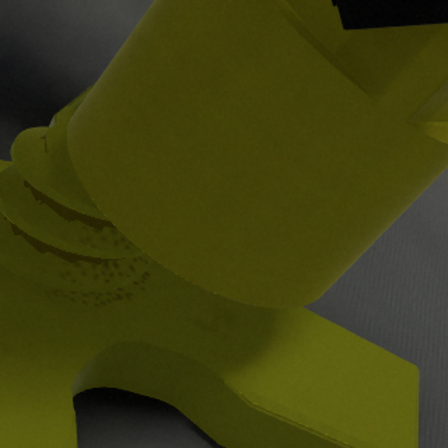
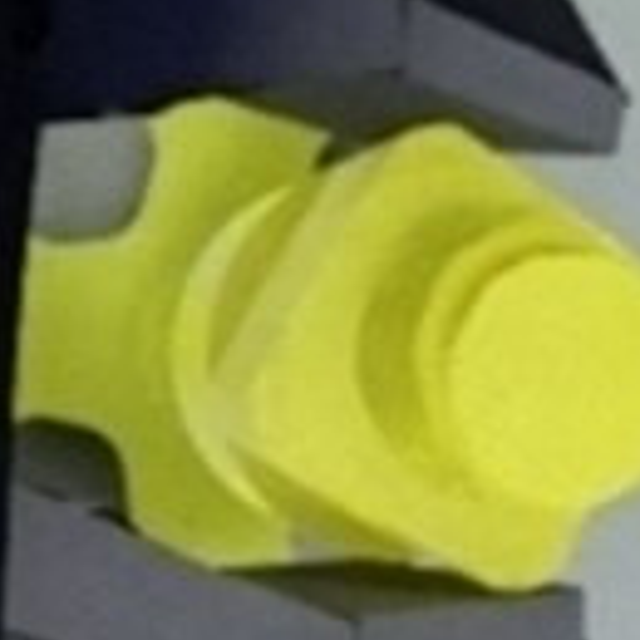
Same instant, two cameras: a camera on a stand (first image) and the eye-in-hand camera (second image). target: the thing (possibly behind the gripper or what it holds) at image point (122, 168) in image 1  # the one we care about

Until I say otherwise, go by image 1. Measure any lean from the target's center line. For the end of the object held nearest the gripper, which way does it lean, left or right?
right
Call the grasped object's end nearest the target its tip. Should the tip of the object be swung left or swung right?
It should be swung right.
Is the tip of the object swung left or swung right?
It's swung left.
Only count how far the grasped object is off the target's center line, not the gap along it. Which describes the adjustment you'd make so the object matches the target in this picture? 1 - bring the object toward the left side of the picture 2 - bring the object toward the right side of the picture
1
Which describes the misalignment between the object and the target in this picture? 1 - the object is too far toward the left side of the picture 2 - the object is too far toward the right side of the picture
2
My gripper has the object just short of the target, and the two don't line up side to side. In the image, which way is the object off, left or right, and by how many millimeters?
Right, 12.6 mm
